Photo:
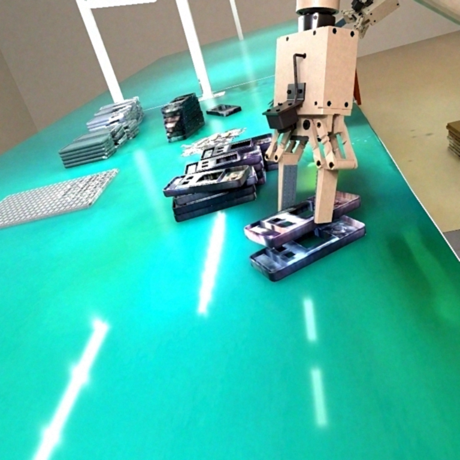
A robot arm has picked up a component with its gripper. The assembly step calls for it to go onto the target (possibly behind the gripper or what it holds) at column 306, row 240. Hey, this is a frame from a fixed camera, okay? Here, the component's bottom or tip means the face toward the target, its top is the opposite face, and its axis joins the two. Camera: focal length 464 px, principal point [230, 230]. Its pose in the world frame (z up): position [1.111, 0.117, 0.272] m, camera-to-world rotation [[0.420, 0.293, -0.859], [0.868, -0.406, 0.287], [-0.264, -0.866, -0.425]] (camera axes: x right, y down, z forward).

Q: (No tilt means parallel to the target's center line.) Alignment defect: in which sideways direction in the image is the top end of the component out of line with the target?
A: Right
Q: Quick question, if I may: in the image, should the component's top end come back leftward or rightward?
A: It should come back 2° leftward.
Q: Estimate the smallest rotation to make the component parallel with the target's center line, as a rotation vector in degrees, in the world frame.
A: [4, 3, 0]
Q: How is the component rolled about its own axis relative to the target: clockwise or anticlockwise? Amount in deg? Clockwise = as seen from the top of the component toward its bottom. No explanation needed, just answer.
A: 7° anticlockwise
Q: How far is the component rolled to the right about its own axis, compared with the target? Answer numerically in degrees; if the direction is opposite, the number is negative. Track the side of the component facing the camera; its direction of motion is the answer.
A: 7
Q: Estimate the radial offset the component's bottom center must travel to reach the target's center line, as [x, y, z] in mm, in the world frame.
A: [0.5, -2.7, 0.0]
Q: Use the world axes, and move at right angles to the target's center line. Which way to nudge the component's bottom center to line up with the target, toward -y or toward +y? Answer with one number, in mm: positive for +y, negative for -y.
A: -2.7
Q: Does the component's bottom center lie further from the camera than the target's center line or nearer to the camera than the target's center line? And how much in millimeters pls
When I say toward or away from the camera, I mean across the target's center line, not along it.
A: Hard to tell from this view: probably between 4.0 mm nearer and 7.0 mm further. I'd look again from closer, or from another side.
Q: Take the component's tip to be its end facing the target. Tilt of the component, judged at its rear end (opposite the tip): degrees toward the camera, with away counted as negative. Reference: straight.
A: -4°
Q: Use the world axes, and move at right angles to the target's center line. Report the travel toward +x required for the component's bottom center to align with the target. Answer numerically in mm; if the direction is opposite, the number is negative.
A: 0.5
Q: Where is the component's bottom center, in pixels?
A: [304, 221]
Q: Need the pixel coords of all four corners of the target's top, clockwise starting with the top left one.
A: [246, 256], [337, 211], [368, 224], [270, 274]
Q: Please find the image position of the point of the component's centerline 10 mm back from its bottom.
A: [302, 213]
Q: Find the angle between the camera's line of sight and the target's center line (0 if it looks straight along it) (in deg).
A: 61
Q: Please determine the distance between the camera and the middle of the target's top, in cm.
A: 53.7 cm
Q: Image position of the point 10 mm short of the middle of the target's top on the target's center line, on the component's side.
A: [304, 233]
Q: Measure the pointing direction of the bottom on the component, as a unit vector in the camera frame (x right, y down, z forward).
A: [0.22, 0.91, 0.36]
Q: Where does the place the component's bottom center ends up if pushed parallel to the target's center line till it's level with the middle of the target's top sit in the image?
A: [308, 239]
